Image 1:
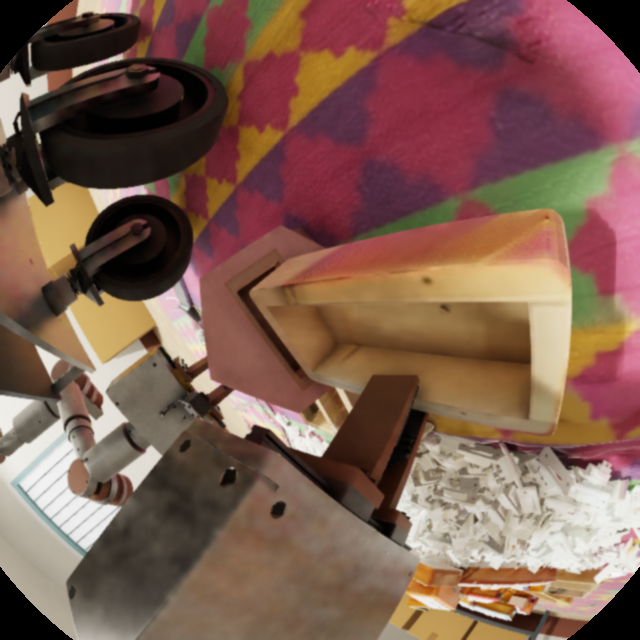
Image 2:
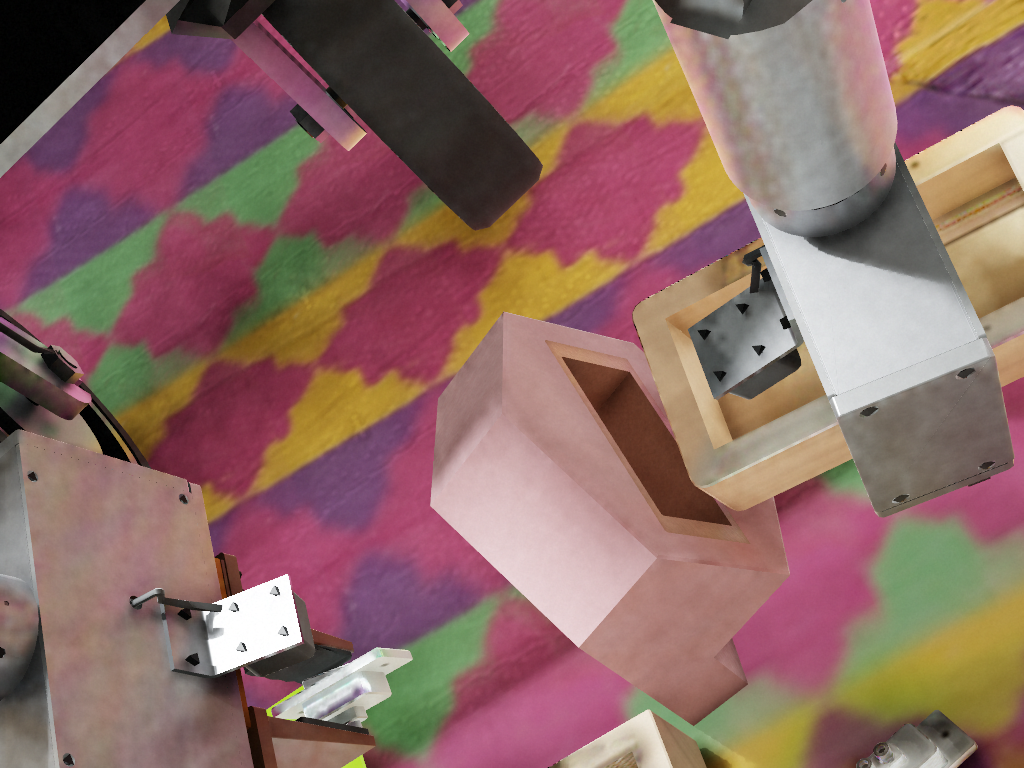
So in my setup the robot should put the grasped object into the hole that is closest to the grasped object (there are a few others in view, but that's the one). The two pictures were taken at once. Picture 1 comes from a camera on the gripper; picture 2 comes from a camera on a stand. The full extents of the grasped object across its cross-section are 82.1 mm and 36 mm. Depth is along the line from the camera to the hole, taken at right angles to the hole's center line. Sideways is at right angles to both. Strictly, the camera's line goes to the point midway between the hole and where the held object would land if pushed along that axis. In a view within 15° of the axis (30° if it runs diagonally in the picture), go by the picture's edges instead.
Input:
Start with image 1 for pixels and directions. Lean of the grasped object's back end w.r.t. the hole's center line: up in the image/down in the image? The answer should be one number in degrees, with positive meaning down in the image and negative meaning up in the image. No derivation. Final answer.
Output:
+0.3
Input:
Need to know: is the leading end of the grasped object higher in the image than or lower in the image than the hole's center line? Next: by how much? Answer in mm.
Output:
0.9 mm lower
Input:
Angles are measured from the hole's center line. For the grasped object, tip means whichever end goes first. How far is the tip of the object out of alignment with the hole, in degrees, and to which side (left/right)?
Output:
23.5 degrees, left
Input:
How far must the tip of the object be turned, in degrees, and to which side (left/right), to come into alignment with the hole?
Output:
23.5 degrees, right
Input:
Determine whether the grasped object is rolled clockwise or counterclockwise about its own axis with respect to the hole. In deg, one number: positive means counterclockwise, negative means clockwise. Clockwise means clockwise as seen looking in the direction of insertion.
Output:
+3.2
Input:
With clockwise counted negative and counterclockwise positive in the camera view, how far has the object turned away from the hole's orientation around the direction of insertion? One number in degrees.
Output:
+3.2°
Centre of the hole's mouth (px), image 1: (289, 320)
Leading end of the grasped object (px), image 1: (297, 322)
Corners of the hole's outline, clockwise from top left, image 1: (234, 290), (278, 260), (339, 349), (300, 379)
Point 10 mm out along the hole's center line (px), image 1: (291, 321)
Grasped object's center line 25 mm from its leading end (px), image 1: (320, 324)
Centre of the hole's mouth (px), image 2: (645, 439)
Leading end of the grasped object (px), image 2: (679, 411)
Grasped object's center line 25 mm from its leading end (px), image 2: (736, 382)
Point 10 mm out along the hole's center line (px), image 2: (660, 421)
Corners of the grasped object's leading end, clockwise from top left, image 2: (628, 312), (666, 341), (729, 511), (692, 487)
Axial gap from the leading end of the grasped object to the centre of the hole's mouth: 18.3 mm
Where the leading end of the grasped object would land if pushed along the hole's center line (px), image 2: (651, 444)
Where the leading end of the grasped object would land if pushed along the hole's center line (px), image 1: (292, 322)
